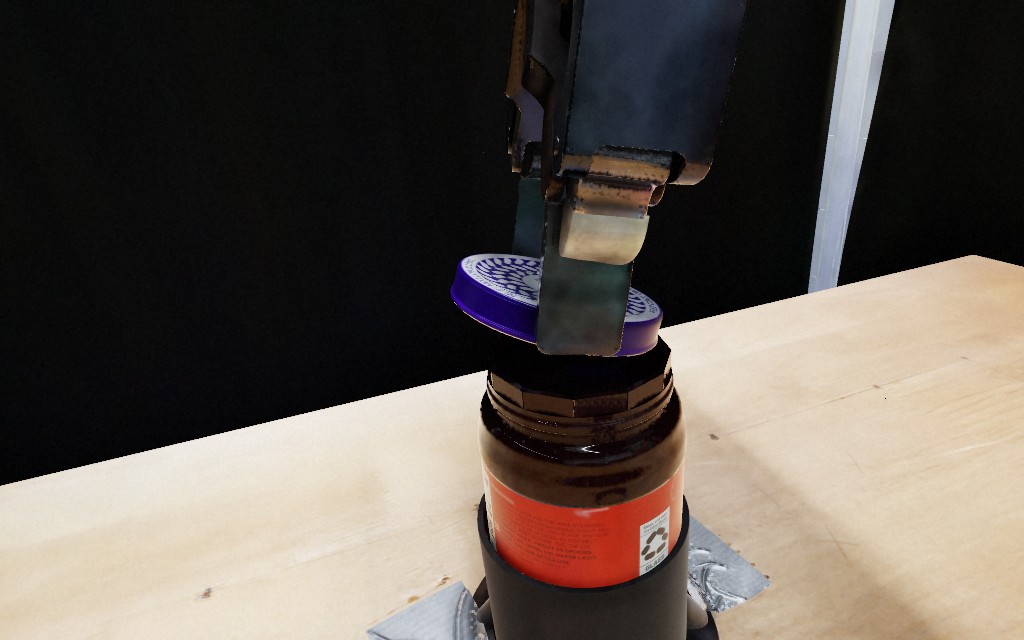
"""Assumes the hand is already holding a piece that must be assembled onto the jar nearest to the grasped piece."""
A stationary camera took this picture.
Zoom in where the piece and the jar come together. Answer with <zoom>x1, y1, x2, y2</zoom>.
<zoom>360, 110, 730, 480</zoom>
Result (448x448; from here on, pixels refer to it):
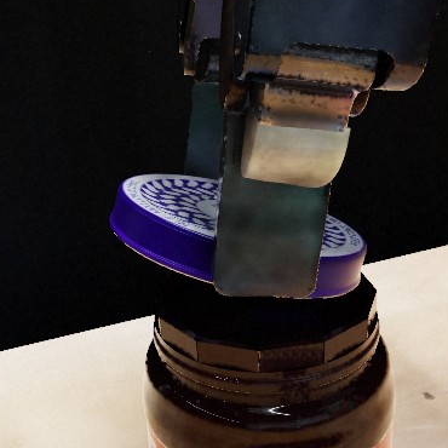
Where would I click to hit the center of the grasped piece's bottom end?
[234, 245]
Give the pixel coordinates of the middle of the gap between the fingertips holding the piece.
[232, 261]
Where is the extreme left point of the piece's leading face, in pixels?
[111, 216]
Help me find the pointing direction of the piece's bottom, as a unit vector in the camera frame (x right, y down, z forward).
[-0.21, 0.93, 0.31]
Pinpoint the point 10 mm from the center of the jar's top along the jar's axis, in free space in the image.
[261, 256]
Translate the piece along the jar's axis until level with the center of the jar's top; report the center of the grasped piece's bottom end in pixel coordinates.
[236, 293]
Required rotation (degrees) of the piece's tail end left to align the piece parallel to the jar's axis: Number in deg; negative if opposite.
16
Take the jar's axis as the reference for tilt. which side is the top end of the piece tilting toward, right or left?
right
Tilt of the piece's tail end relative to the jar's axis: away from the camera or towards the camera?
away
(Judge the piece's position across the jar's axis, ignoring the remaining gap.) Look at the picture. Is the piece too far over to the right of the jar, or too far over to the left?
left
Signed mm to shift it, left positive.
-7 mm
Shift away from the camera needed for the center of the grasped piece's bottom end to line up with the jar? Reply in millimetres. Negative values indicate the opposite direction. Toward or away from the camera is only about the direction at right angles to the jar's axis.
1
